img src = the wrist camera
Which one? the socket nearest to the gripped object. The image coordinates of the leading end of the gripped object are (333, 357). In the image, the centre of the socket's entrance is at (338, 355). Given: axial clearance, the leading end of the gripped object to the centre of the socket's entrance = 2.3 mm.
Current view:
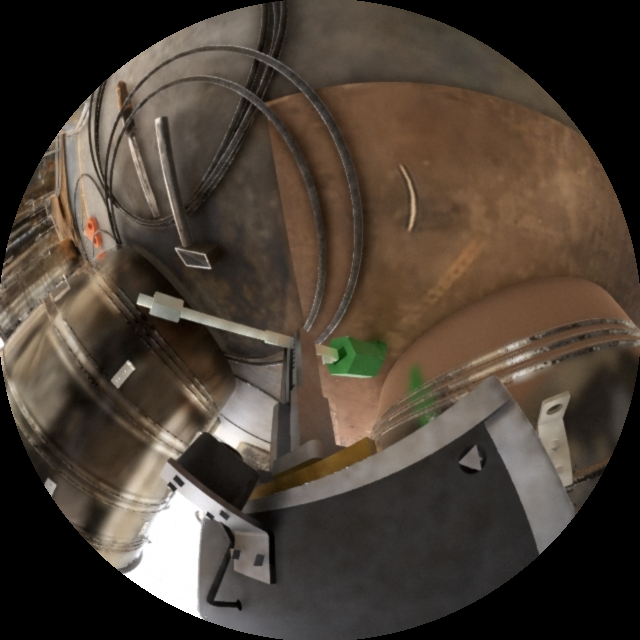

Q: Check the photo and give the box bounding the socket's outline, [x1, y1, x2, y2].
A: [330, 345, 347, 365]
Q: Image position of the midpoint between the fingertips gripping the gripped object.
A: (299, 340)
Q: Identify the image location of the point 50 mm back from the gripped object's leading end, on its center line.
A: (286, 346)
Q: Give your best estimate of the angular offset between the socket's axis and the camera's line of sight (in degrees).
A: 41°
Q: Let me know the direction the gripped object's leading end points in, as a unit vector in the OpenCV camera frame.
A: [0.70, 0.26, 0.66]
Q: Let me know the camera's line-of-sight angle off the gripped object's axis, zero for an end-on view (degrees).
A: 42°
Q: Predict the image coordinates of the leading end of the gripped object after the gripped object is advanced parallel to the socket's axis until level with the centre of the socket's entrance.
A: (335, 357)
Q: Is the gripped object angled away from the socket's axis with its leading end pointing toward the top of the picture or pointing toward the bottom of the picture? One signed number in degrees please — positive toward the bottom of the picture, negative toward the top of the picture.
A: 1
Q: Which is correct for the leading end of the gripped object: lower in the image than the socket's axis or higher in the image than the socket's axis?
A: lower
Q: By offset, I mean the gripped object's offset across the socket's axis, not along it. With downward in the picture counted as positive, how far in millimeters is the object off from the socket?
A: +2 mm
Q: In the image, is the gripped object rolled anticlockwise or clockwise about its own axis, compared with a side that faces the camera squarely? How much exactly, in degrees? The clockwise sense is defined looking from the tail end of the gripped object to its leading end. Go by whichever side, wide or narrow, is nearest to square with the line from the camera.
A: anticlockwise, 31°
